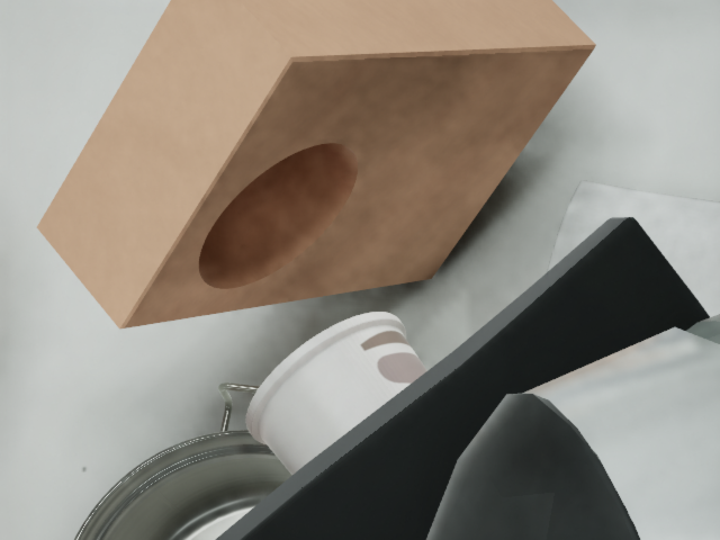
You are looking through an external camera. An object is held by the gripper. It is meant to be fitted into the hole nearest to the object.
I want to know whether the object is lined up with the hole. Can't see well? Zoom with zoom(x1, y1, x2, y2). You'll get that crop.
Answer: zoom(110, 10, 550, 450)
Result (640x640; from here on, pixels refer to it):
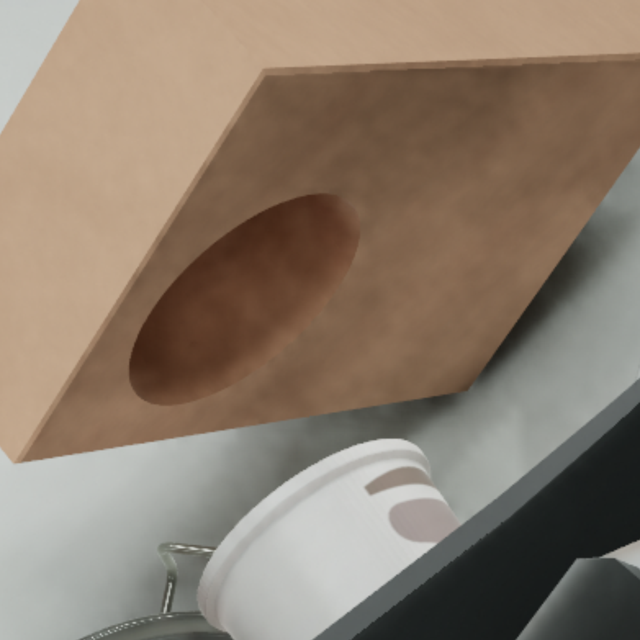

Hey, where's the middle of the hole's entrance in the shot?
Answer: (246, 301)

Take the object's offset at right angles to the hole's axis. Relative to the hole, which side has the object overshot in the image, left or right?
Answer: Left

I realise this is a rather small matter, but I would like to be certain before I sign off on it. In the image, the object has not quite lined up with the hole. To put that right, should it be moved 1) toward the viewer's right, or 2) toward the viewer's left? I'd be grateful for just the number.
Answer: 1

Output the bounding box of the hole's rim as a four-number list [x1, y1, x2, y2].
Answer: [128, 194, 359, 405]

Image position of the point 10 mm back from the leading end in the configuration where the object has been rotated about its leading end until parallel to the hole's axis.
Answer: (346, 572)

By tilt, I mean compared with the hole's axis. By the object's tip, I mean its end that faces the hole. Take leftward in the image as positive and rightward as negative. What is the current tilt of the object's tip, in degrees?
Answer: -3°

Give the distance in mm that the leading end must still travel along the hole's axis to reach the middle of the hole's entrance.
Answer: 40 mm

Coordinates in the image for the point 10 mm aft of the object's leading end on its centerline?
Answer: (343, 574)

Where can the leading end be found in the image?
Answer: (310, 530)
